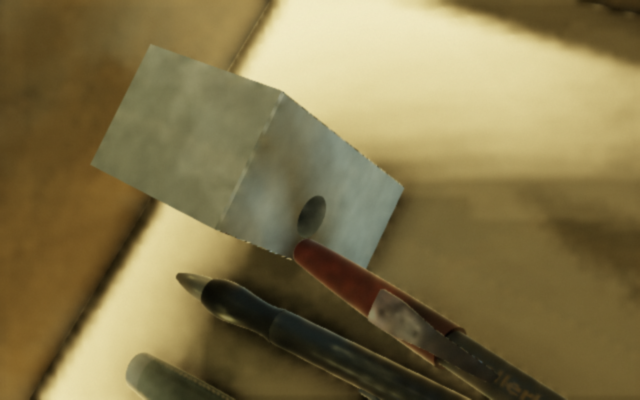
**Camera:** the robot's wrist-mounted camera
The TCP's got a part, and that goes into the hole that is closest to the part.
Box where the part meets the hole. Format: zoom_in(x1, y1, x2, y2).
zoom_in(210, 110, 430, 330)
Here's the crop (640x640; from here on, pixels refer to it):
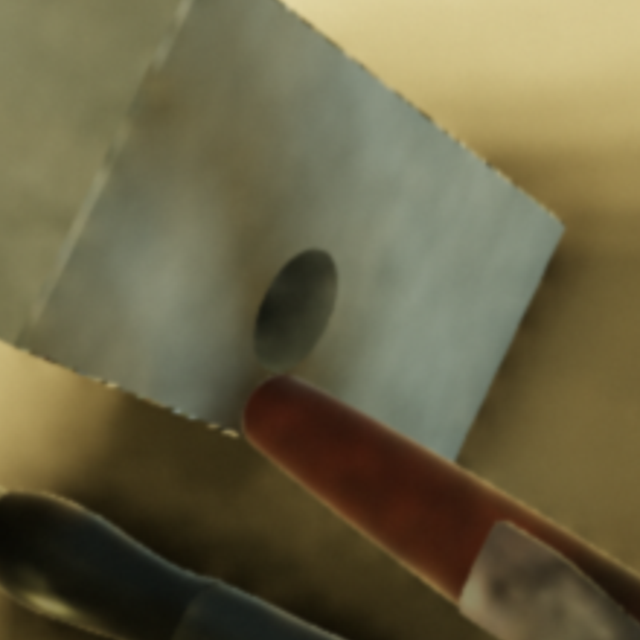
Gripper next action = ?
Tilt the part's back end 4.8° toward the top of the picture and 12.8° further from the camera, pivoting on its leading end. Move the part 10 mm toward the top of the picture and 3 mm further from the camera. Then push it straight in.
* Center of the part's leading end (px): (270, 408)
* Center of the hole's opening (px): (296, 310)
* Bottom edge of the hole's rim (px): (268, 370)
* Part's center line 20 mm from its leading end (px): (406, 497)
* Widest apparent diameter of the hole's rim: 132 px
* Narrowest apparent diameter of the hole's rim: 69 px
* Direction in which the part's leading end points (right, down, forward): [-0.62, -0.35, 0.70]
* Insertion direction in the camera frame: [-0.78, -0.35, 0.52]
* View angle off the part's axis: 46.4°
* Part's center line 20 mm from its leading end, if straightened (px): (439, 491)
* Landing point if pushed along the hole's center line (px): (240, 392)
